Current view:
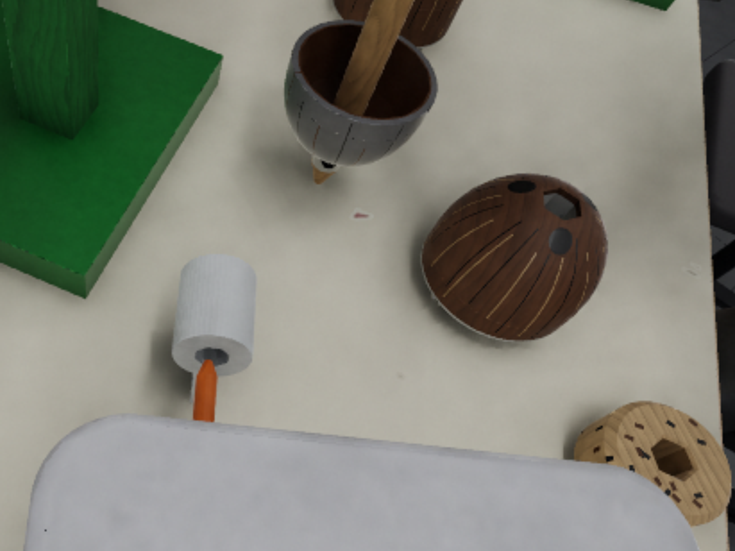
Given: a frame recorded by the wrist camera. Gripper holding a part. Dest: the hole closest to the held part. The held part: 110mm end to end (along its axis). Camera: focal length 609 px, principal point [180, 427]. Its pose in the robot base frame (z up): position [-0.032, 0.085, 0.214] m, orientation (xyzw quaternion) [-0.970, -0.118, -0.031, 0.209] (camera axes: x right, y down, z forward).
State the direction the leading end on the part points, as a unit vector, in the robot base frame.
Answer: [-0.13, 0.99, 0.01]

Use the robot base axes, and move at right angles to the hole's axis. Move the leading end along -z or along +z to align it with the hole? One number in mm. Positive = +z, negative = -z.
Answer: -10.3

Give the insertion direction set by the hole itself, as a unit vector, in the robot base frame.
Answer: [-0.13, 0.99, 0.00]

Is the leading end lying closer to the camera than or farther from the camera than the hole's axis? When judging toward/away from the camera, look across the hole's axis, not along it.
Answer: Closer

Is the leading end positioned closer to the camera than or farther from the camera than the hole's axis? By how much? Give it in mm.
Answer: 10.5 mm closer

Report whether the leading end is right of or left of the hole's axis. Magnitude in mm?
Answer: 1.2 mm left

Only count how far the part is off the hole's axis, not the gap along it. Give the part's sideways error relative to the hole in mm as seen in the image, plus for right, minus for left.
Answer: -1.2 mm
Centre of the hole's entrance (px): [211, 357]
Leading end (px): [208, 361]
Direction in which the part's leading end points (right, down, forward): [0.09, -0.91, 0.40]
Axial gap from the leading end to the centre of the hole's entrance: 8.0 mm
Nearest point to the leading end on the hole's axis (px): [210, 377]
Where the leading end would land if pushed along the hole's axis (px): [209, 340]
